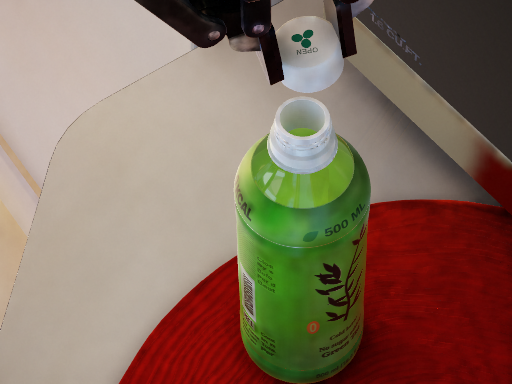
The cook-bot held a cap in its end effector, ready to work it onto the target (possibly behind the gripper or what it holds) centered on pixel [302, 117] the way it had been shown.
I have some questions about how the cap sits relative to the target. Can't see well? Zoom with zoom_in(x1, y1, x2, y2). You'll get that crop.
zoom_in(220, 20, 370, 170)
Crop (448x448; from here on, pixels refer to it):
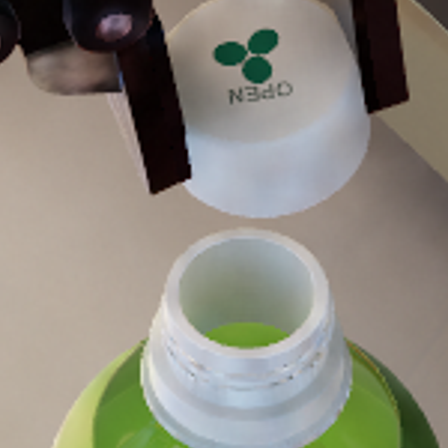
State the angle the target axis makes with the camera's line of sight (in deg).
36.4°
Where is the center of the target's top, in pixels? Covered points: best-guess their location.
(246, 292)
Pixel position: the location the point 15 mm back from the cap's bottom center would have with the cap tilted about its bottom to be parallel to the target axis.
(269, 72)
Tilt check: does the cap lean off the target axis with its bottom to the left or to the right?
right
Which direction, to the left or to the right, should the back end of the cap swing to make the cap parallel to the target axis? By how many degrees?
right, 6.6°
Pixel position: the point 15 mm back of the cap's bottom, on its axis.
(257, 75)
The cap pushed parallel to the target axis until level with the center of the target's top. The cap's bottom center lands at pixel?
(267, 275)
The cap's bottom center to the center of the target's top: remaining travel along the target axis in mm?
33.7 mm
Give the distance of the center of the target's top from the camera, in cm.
73.0 cm
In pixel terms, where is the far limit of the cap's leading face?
(269, 55)
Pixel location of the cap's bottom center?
(268, 137)
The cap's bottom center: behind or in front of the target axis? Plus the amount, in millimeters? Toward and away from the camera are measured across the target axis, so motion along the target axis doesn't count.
behind, 3.2 mm
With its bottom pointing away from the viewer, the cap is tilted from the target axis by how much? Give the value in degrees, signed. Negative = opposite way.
+2.0
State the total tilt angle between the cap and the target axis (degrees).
6.9°
